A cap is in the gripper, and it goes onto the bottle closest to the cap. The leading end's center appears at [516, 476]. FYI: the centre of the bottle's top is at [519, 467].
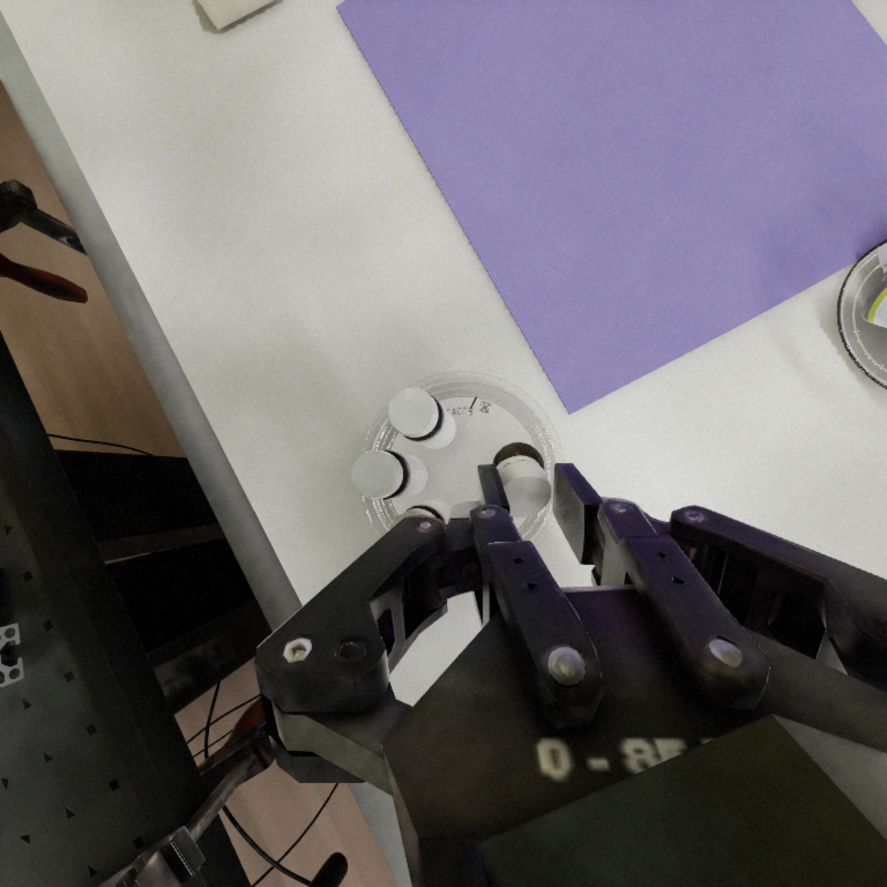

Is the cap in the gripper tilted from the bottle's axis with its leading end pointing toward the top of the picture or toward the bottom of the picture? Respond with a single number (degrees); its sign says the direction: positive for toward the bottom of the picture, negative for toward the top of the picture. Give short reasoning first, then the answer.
Leading end at [516, 476]
10 mm back along its center line: [522, 491]
If it were straight, that would be at [516, 475]
The difference has a component of 16.1 px toward the bottom of the picture
At about 2.6 px/mm, that's 16.1 / 2.6 = 6.2 mm
Its back end leans asin(6.2 / 10) = 38° that way, so its leading end points toward the top of the picture
Answer: -38
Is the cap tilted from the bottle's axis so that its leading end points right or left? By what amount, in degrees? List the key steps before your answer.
Leading end at [516, 476]
10 mm back along its center line: [522, 491]
If it were straight, that would be at [516, 475]
The difference has a component of 5.6 px right
At about 2.62 px/mm, that's 5.6 / 2.62 = 2.1 mm
Its back end leans asin(2.1 / 10) = 12° that way, so its leading end points left
Answer: 12 degrees left
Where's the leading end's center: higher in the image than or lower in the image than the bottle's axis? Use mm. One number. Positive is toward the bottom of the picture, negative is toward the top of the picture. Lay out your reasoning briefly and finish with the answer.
Leading end at [516, 476], bottle at [519, 467]
Gap along the axis ≈ 14.4 mm
Pushed straight on, it lands at [515, 476]
Its miss has a component of 8.6 px toward the bottom of the picture
Scale that way ≈ 2.28 px/mm
Offset = 8.6 / 2.28 = 3.8 mm
Answer: 3.8
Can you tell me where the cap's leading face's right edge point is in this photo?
[541, 472]
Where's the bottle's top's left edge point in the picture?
[498, 467]
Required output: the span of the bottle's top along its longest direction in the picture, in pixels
42
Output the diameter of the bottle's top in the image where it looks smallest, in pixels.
41
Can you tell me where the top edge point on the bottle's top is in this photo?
[518, 446]
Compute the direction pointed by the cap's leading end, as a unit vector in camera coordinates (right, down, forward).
[-0.11, -0.56, 0.82]
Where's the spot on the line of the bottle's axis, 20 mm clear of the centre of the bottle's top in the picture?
[520, 466]
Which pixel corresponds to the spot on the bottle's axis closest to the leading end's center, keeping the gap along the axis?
[520, 466]
